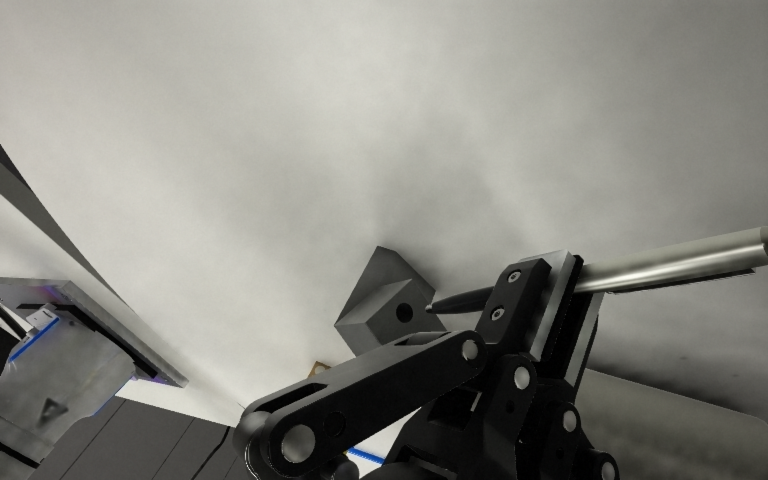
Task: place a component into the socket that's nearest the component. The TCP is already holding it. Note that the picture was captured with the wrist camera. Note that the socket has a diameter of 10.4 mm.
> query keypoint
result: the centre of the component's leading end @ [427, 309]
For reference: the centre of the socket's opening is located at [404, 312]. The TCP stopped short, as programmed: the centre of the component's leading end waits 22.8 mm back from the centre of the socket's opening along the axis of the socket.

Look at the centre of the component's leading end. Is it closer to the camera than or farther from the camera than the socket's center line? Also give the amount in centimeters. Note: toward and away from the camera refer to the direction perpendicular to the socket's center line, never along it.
closer, 0.18 cm
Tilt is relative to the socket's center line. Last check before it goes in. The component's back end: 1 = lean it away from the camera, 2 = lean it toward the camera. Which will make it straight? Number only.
2
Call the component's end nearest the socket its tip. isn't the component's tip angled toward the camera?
yes
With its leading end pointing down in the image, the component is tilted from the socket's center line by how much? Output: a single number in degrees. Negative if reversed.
2
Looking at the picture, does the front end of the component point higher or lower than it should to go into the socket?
lower
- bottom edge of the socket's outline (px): [405, 323]
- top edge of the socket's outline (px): [403, 302]
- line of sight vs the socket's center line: 33 deg
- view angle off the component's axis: 39 deg
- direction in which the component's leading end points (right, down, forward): [-0.53, 0.25, 0.81]
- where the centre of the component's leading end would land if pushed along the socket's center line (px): [401, 312]
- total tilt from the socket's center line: 3 deg
